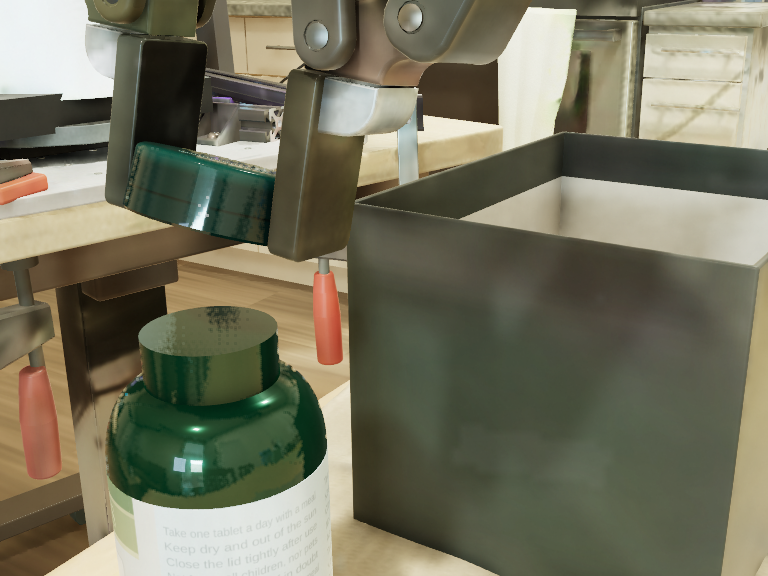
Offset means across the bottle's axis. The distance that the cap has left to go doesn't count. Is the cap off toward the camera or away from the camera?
away from the camera
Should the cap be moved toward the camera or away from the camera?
toward the camera
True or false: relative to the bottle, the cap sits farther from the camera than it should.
True
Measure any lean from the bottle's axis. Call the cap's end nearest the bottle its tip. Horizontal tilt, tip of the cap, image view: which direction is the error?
Left
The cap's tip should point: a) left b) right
b
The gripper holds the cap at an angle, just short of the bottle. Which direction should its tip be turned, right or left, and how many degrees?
Right, 17 degrees
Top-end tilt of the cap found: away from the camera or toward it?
The top end is tilted 9° away from the camera.
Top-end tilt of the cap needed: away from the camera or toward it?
The top end needs tilting 9° toward the camera.
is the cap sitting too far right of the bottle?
yes
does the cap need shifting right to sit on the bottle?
no
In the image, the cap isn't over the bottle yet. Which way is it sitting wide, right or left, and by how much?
Right, 3 mm
